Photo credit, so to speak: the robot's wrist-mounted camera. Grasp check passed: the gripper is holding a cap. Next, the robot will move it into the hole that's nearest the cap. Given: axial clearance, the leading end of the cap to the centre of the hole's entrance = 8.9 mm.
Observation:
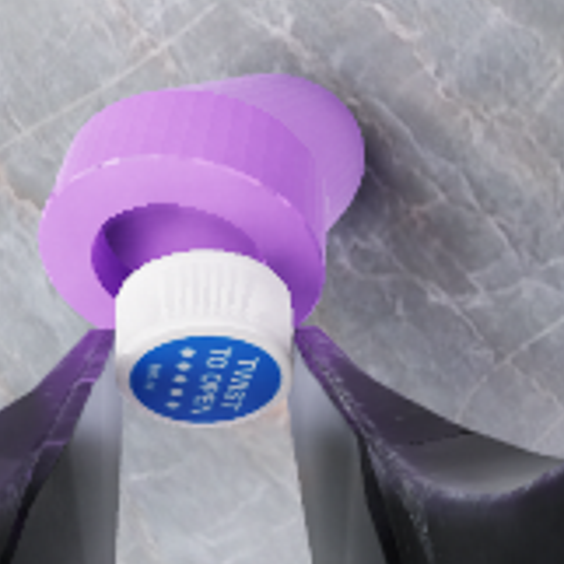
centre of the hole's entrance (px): [177, 270]
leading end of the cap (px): [203, 310]
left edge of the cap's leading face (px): [116, 303]
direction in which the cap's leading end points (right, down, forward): [-0.06, -0.60, 0.80]
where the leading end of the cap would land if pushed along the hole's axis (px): [210, 273]
